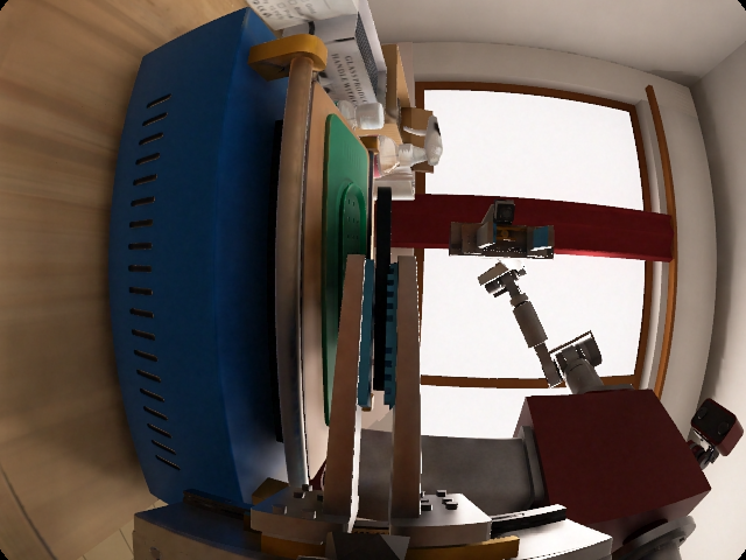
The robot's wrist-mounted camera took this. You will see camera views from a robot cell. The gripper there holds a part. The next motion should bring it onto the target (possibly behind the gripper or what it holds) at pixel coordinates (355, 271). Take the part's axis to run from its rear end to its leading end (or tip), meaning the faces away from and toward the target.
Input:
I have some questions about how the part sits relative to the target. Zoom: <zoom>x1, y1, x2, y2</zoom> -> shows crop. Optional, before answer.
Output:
<zoom>200, 150, 580, 530</zoom>
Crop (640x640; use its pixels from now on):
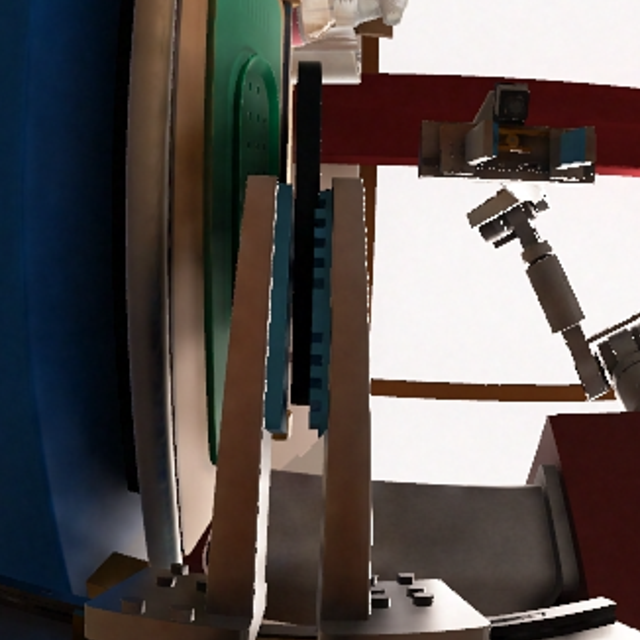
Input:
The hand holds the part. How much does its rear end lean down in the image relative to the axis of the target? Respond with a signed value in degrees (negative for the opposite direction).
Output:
-1
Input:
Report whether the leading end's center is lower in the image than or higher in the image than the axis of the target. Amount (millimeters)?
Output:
0.3 mm higher
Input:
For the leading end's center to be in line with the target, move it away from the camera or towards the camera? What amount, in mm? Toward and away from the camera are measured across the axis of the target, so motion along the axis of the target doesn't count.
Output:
Unclear from this view: probably between 4.0 mm towards and 7.0 mm away. I'd look again from closer, or from another side.
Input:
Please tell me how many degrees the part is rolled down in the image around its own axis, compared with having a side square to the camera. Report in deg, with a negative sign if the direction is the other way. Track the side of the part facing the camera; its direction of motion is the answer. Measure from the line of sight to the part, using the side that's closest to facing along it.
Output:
+6
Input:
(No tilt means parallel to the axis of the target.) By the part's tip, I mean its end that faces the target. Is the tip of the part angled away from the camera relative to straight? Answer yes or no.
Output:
no
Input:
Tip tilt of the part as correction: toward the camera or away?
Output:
As correction, the tip should be tilted 9° away from the camera.
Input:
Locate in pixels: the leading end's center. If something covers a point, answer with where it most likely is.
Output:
(304, 205)
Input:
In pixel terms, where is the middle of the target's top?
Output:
(261, 204)
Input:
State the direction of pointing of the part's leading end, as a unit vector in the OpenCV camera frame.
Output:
[-1.00, -0.03, 0.05]
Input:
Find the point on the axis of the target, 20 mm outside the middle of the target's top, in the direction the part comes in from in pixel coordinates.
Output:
(316, 206)
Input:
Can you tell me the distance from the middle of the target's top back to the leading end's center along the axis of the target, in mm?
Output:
16.2
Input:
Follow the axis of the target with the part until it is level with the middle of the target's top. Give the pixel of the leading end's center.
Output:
(259, 203)
